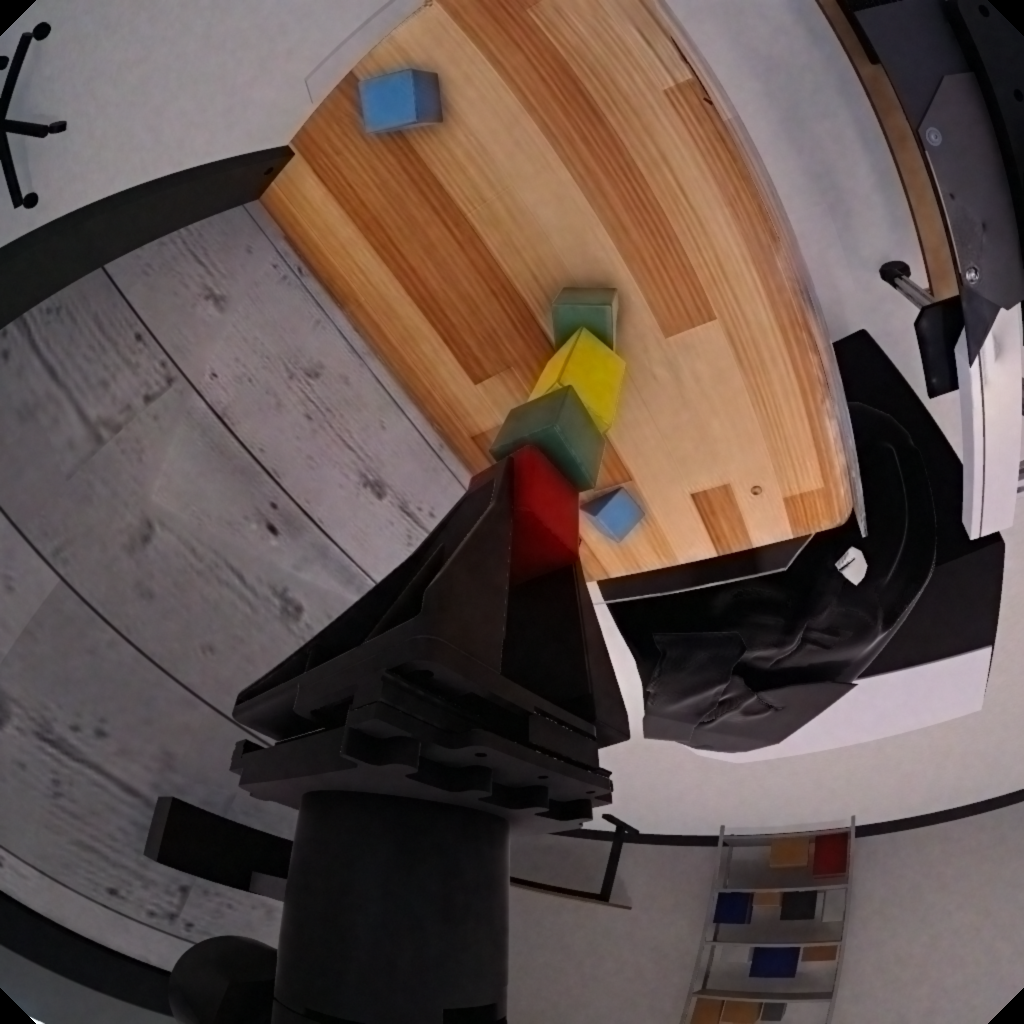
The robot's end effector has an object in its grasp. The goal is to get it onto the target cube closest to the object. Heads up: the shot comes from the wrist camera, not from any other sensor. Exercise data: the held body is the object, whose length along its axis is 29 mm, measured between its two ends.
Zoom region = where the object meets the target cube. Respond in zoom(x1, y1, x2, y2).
zoom(420, 340, 680, 600)
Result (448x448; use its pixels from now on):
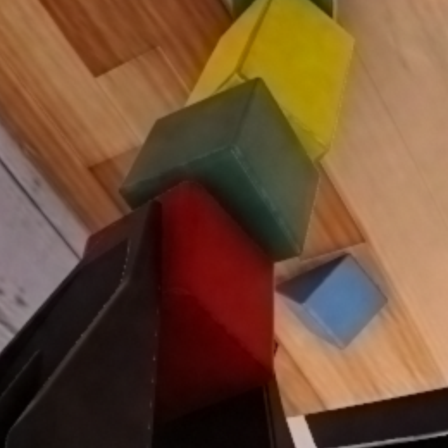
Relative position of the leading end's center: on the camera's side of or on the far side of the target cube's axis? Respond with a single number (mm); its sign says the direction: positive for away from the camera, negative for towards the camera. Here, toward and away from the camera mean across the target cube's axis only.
5.9
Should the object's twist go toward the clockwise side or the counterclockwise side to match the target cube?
clockwise
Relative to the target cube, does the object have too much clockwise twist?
No.
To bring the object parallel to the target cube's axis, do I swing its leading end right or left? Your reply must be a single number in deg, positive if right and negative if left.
10.4
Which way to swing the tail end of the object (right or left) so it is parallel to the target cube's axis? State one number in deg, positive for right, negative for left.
-10.4
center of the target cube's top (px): [209, 223]
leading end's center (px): [180, 253]
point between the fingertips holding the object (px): [188, 269]
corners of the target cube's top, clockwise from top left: [114, 191], [233, 144], [305, 257], [188, 291]
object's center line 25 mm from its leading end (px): [169, 346]
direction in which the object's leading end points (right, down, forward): [0.10, -0.72, 0.69]
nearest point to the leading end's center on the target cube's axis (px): [203, 239]
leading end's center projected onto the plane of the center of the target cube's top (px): [186, 238]
